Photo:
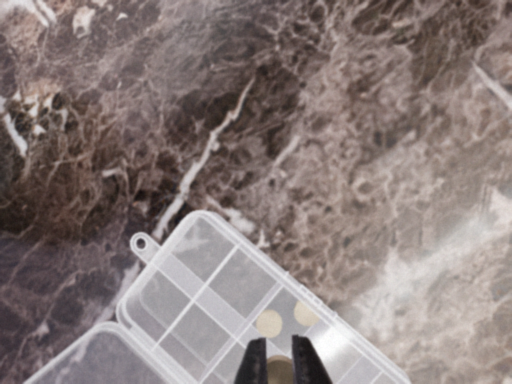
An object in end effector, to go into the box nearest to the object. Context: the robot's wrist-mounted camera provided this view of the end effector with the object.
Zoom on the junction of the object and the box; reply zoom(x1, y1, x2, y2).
zoom(200, 224, 360, 384)
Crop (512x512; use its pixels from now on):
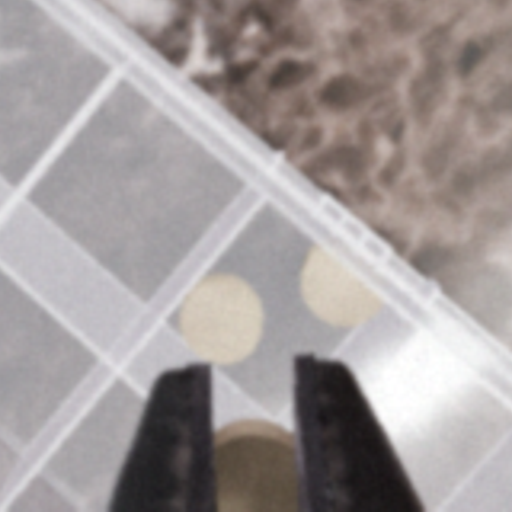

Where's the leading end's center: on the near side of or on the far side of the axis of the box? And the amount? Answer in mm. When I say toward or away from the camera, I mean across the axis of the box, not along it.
0.1 mm to the near side

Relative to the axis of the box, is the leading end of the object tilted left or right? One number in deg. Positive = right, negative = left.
-7

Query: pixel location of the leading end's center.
(253, 467)

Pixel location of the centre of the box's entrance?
(265, 350)

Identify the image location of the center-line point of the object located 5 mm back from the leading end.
(254, 499)

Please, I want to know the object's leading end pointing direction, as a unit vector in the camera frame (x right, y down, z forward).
[0.05, -0.04, 1.00]

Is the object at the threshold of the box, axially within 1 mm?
no

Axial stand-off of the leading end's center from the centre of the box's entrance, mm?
25.2 mm

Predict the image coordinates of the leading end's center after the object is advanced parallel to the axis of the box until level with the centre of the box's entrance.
(269, 350)
